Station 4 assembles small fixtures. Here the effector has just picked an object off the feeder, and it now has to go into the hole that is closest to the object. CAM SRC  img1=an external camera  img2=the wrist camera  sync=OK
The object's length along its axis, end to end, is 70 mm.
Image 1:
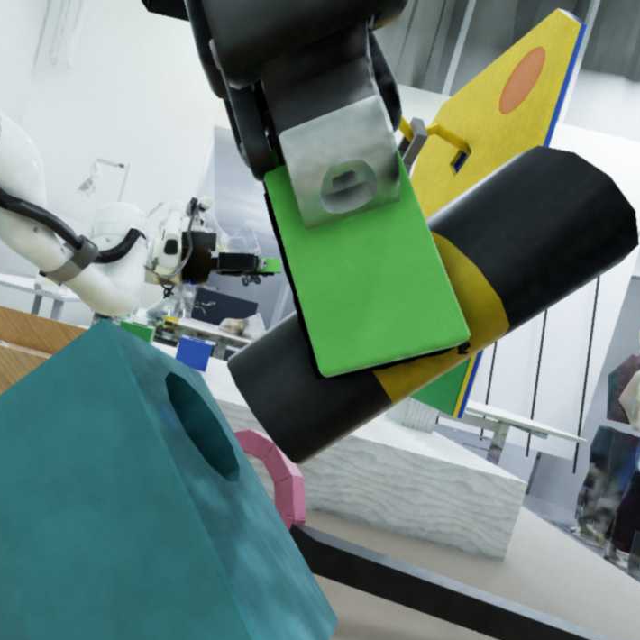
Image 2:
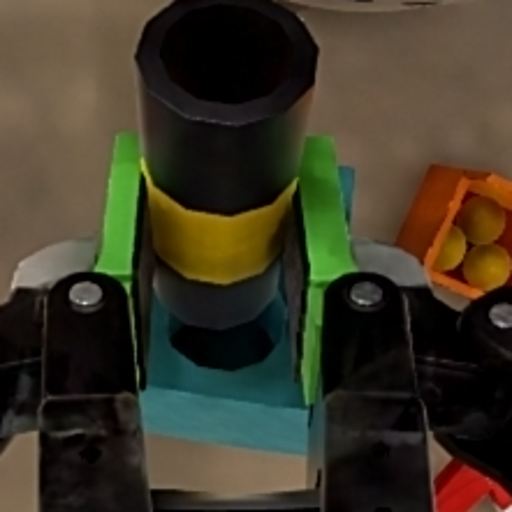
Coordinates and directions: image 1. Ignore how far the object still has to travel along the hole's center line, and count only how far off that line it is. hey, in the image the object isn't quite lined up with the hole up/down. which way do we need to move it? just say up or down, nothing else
up
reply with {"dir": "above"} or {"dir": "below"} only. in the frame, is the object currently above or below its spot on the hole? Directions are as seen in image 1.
{"dir": "below"}
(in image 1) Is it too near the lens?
No
